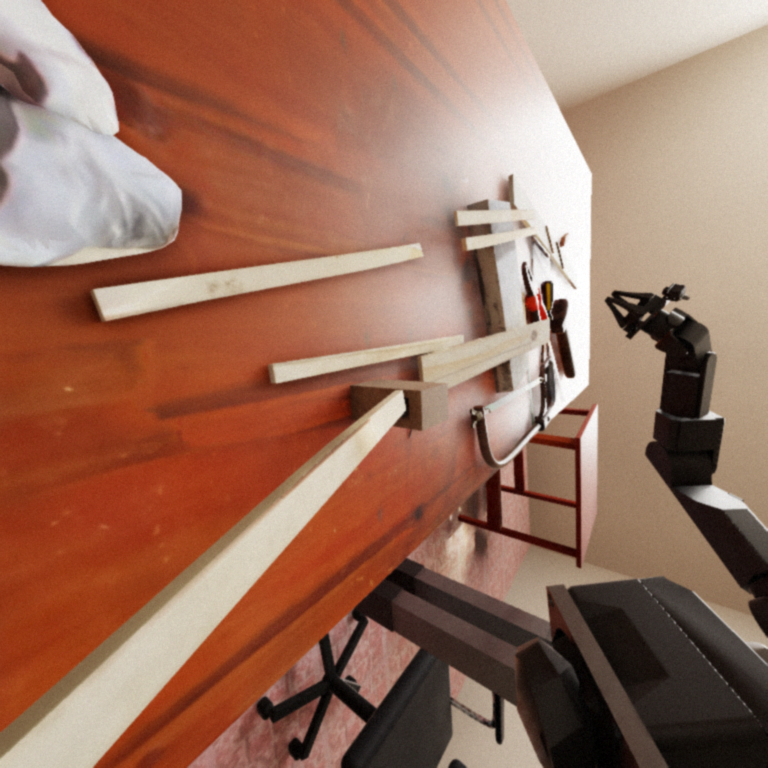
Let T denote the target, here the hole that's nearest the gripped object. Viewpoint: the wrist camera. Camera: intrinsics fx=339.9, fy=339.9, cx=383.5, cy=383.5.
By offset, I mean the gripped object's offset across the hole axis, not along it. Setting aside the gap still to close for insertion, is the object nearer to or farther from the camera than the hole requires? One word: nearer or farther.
nearer
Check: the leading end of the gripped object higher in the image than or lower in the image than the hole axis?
Higher
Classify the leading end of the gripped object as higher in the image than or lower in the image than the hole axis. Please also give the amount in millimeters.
7.0 mm higher
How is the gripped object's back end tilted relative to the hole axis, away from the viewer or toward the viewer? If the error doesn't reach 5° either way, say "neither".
Toward
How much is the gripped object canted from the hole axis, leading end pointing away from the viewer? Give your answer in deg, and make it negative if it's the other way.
13
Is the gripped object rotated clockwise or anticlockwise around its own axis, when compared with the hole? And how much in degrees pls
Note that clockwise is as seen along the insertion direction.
3° anticlockwise
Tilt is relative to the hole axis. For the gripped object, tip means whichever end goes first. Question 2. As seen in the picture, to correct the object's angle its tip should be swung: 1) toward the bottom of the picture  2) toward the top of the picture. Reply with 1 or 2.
1
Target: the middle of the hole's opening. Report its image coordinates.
(404, 408)
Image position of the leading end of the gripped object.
(400, 400)
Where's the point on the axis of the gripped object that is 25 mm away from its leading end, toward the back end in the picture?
(389, 411)
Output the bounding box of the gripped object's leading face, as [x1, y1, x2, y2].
[395, 389, 406, 410]
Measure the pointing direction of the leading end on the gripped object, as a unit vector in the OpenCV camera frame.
[0.37, -0.28, 0.89]
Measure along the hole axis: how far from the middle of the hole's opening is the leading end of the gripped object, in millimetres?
15.0 mm
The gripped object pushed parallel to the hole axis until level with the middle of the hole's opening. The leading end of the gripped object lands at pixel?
(412, 396)
